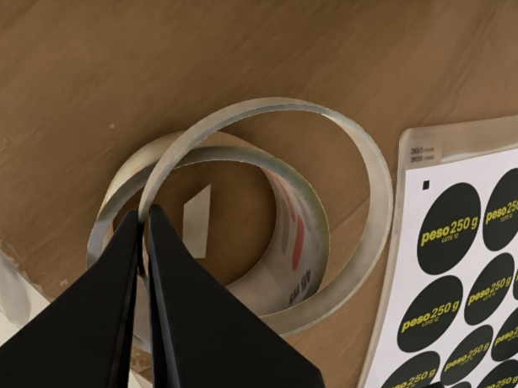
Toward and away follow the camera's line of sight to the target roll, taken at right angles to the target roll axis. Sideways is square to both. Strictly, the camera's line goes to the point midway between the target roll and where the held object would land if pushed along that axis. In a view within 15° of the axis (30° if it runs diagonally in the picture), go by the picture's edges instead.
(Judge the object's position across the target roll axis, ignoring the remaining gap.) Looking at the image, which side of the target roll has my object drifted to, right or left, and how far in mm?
Right, 22.8 mm
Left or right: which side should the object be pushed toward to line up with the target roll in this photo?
left
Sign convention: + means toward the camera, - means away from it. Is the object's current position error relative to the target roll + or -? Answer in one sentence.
The error is +.
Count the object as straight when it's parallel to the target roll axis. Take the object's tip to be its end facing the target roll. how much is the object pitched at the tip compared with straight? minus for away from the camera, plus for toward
+5°
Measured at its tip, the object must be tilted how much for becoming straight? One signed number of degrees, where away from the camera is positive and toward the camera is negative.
+5°
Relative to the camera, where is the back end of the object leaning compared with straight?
Away from the camera
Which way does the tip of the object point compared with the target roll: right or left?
Right
